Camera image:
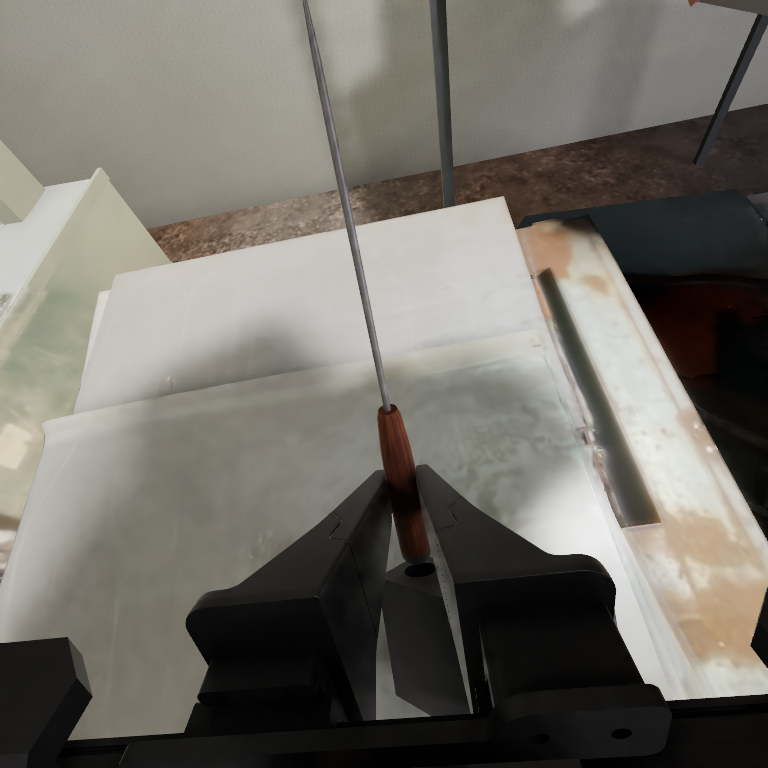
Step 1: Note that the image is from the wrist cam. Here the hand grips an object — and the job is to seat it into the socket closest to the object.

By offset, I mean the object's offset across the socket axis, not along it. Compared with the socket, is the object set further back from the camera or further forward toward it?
Further back
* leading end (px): (416, 553)
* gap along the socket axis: 5.6 mm
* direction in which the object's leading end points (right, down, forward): [0.17, 0.85, 0.51]
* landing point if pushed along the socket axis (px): (419, 568)
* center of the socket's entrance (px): (420, 569)
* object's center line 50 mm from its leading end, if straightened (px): (396, 428)
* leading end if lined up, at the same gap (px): (418, 555)

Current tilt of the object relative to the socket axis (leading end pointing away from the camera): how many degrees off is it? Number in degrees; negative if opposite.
32

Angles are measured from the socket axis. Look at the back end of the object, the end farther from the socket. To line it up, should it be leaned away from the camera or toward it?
Away
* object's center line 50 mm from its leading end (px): (397, 458)
